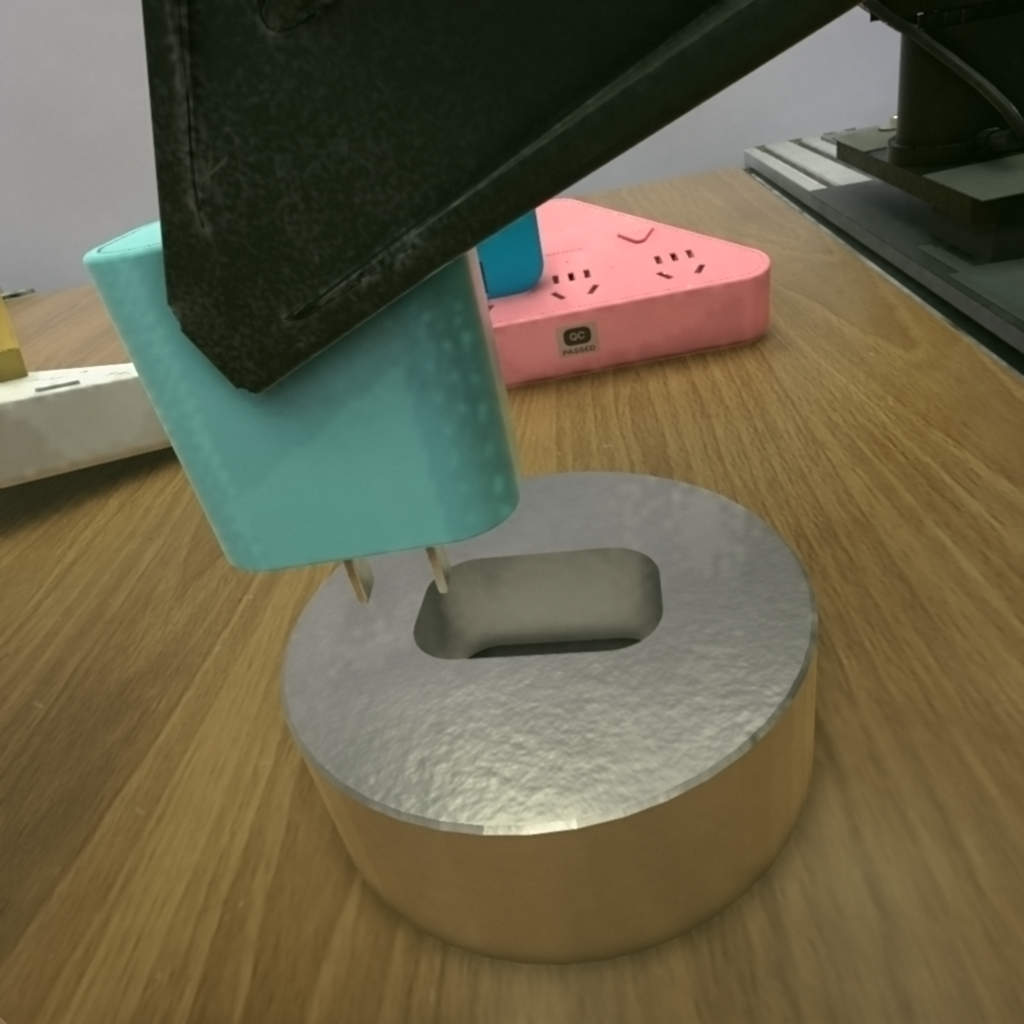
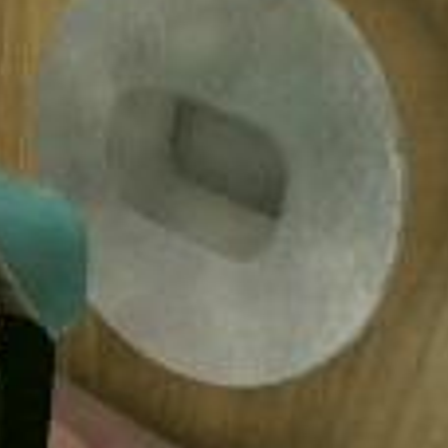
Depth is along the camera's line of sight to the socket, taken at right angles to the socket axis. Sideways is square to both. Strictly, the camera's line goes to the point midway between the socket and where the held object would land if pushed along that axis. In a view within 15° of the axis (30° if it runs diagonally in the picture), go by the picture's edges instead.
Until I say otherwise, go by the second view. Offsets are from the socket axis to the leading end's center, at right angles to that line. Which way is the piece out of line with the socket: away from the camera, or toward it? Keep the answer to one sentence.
It is out of line away from the camera.

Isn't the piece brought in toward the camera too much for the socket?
No

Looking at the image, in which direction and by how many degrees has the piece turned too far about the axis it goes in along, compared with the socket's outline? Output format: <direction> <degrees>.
counterclockwise 6

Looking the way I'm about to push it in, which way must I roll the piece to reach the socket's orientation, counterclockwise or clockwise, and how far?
Clockwise, 6°.
